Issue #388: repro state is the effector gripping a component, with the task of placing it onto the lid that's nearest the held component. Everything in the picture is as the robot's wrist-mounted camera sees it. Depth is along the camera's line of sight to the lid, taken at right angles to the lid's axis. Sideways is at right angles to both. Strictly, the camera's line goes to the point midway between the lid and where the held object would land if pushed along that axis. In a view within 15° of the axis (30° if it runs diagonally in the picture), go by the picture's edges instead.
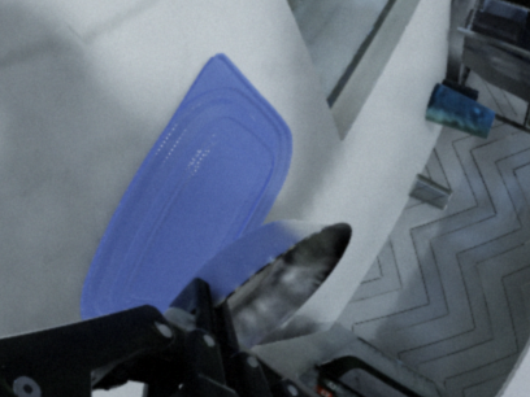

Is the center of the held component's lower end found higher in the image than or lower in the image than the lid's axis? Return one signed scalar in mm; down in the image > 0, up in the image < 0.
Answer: 9
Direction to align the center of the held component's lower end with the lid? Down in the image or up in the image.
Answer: up
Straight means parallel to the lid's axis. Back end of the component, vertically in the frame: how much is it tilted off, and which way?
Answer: 11.1°, down
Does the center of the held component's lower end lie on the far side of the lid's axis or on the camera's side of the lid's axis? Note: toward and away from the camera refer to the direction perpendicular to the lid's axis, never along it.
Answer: far side
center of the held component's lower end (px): (235,278)
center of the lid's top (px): (200,231)
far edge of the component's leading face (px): (255,290)
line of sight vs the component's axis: 70.1°
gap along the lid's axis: 23 mm
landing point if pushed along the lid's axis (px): (210,258)
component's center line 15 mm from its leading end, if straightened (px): (254,292)
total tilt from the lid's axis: 11.9°
